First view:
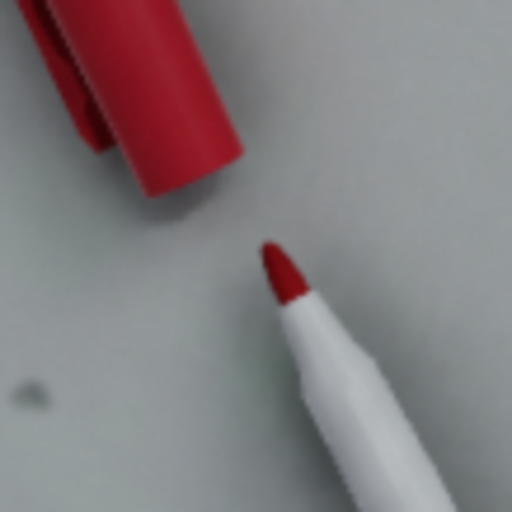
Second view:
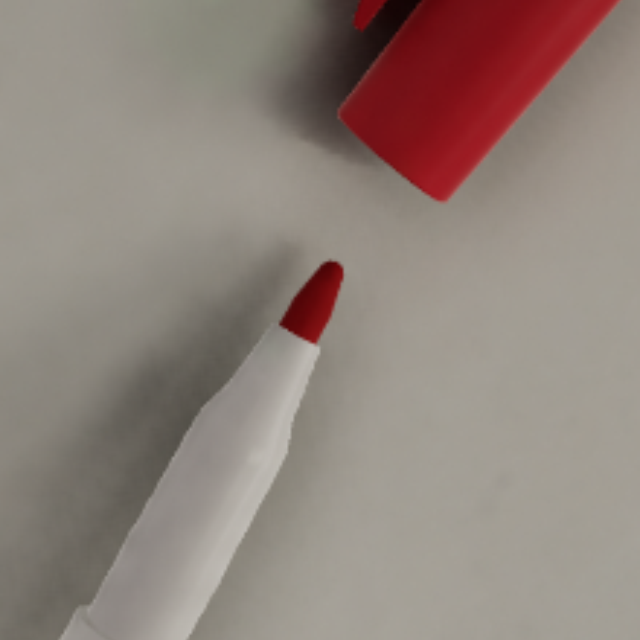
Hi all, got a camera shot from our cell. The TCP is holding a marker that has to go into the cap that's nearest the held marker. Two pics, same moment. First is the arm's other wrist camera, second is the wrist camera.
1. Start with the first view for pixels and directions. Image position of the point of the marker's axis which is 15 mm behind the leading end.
(335, 373)
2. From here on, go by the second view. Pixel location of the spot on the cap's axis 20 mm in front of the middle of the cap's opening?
(229, 357)
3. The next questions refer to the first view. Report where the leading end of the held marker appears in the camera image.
(265, 242)
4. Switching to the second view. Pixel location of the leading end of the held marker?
(337, 261)
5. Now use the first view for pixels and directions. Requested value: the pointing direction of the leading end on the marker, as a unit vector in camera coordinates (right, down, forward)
[-0.47, -0.88, 0.05]
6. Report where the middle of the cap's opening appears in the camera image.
(196, 176)
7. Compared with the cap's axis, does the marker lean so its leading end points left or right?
Left
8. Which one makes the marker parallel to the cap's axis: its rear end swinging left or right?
Left
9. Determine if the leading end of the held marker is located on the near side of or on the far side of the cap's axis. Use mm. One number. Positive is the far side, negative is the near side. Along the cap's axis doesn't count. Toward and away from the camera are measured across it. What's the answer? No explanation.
1.1
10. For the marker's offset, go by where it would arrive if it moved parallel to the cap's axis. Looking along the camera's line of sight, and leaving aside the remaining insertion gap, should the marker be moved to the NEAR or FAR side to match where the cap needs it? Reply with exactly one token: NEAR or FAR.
NEAR
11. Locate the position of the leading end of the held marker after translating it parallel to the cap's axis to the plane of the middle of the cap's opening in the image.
(227, 160)
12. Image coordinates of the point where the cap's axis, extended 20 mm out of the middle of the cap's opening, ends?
(281, 355)
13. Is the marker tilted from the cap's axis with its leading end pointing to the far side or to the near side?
Far side
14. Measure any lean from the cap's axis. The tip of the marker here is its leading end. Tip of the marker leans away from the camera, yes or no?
Yes
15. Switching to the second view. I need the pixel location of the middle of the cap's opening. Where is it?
(390, 159)
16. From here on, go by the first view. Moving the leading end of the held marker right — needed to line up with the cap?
No
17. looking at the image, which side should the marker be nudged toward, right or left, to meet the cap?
left
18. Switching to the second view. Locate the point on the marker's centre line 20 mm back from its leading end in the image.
(218, 478)
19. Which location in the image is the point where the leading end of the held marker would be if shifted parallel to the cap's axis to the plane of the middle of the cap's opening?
(410, 172)
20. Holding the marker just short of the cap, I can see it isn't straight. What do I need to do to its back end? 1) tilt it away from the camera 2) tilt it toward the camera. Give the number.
1
